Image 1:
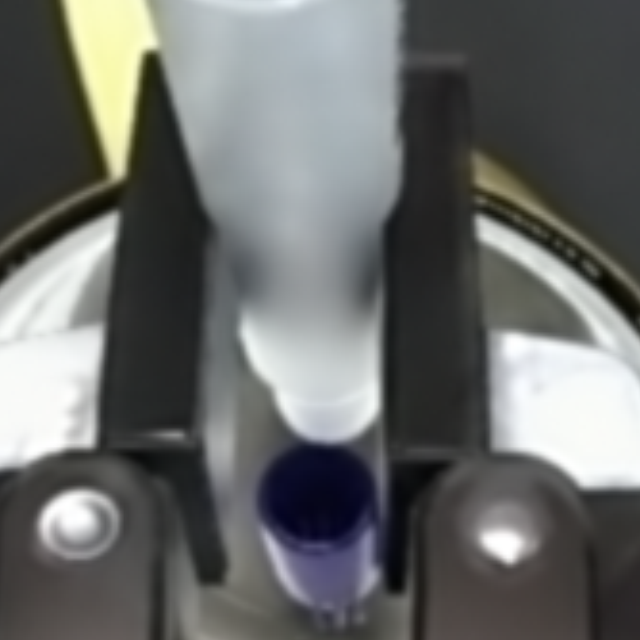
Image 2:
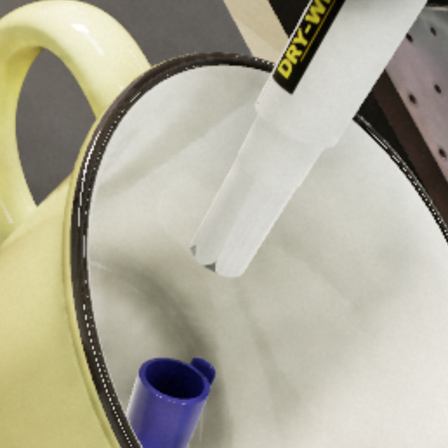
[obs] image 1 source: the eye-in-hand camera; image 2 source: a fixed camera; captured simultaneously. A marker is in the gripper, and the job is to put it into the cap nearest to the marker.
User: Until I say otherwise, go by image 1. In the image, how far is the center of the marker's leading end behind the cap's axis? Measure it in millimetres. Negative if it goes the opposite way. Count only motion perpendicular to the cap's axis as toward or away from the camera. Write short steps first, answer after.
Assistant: Image 1: leading end at [328, 392], cap at [317, 497]
Image 2: leading end at [217, 257], cap at [174, 379]
Let g be the gap along the axis, d the offset away from image 1's camera, and s the offset to the right in image 1
s ≈ 3.6 mm
In image 1 it looks 11.6 mm out along the axis: 0.35 g + 0.94 d - 0.02 s = 11.6
In image 2 it looks 25.6 mm out along the axis: 0.82 g + 0.28 d + 0.5 s = 25.6
Solving: g = 28.4 mm, d = 1.8 mm
So: 1.8
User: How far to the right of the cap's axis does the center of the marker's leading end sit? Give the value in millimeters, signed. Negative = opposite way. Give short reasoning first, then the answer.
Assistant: Leading end at [328, 392], cap at [317, 497]
Gap along the axis ≈ 28.5 mm
Pushed straight in, it lands at [341, 480]
Its miss has a component of 27.4 px to the right
Scale that way ≈ 7.7 px/mm
Offset = 27.4 / 7.7 = 3.6 mm
So: 3.6
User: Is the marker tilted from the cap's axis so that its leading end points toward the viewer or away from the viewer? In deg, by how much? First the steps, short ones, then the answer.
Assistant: If it were straight, the marker would be seen about 24° from end-on
It's seen about 13° from end-on
Its back end leans 24 - 13 = 11° toward the viewer, so its leading end points away from the viewer
So: Away, 11 degrees
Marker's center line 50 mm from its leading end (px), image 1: [311, 267]
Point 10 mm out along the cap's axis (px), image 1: [311, 469]
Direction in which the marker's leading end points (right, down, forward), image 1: [-0.01, 0.32, 0.95]
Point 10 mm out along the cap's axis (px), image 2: [187, 341]
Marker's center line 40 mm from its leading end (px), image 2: [328, 67]
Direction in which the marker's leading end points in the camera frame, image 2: [-0.32, 0.71, 0.62]
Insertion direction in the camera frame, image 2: [-0.19, 0.83, 0.52]
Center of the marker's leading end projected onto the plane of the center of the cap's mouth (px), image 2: [178, 369]
